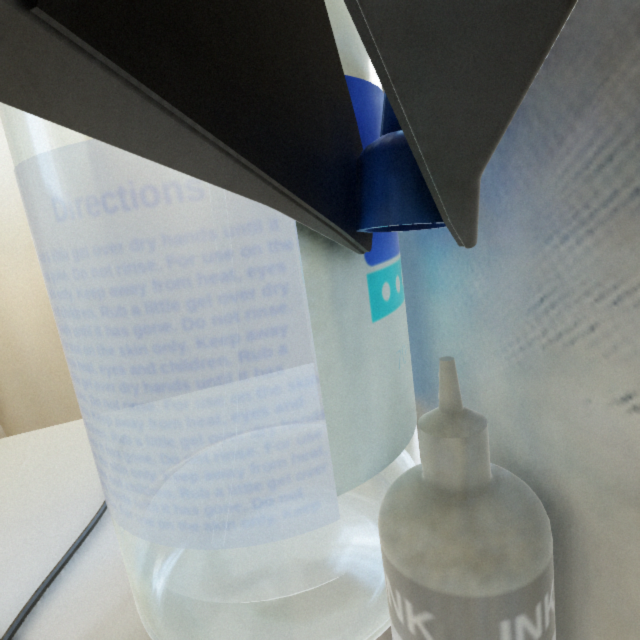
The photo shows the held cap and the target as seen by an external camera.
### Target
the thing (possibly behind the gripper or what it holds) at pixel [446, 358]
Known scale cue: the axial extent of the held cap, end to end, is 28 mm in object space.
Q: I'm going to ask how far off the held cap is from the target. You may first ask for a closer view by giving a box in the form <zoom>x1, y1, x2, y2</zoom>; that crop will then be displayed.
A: <zoom>230, 100, 530, 400</zoom>
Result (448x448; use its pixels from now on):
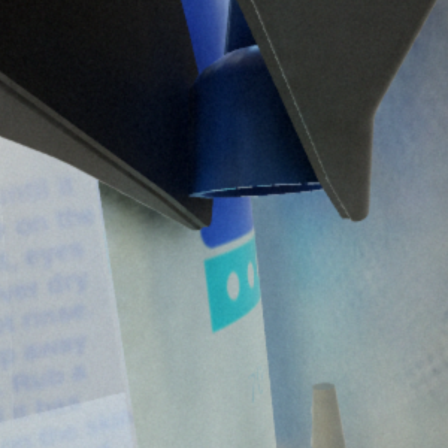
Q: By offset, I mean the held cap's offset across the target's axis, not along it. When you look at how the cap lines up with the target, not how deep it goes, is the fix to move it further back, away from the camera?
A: No
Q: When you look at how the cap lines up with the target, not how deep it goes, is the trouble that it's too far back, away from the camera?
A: Yes
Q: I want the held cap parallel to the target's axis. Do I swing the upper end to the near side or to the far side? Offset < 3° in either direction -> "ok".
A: near side
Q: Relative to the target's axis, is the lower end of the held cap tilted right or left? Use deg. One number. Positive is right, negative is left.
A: -3
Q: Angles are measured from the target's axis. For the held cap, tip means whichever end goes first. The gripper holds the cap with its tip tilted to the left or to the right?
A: The tip is tilted to the left.
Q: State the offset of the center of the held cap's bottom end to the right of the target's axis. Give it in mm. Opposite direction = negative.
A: -5.2
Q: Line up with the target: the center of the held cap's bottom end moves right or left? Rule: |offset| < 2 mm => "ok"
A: right
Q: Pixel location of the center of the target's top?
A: [323, 386]
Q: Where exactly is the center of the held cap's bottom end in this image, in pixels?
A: [265, 191]
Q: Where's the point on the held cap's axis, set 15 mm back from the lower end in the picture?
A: [261, 71]
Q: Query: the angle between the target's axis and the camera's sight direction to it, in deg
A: 71°
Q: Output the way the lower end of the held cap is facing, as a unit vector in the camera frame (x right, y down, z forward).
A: [0.06, 0.99, 0.12]
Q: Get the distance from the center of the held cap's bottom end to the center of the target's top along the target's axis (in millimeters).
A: 26.7 mm
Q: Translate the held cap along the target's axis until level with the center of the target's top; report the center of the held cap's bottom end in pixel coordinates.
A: [284, 386]
